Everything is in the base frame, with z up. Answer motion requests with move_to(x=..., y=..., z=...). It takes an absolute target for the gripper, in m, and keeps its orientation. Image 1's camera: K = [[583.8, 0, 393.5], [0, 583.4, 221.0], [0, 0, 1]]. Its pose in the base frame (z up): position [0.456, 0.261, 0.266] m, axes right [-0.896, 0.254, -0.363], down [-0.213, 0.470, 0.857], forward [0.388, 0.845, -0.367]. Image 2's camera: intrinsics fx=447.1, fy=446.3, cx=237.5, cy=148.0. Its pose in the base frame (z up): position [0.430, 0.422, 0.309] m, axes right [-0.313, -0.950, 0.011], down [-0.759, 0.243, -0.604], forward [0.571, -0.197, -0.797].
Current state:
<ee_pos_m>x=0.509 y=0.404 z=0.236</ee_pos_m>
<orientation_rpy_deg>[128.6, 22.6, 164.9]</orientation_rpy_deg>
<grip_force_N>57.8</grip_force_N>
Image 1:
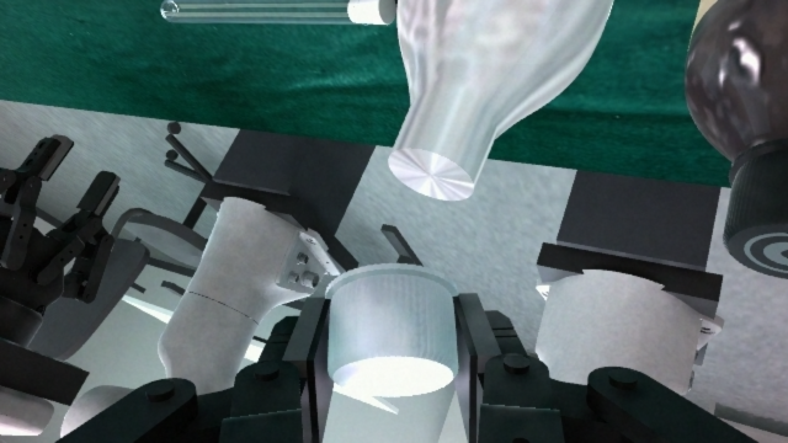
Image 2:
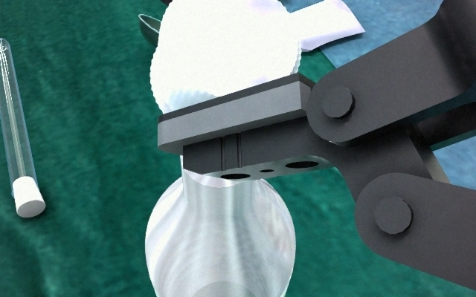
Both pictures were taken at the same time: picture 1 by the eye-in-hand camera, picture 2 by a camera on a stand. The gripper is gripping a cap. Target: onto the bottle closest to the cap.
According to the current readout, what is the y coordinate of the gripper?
0.404 m
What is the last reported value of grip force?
57.8 N
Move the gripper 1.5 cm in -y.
move_to(x=0.509, y=0.389, z=0.236)
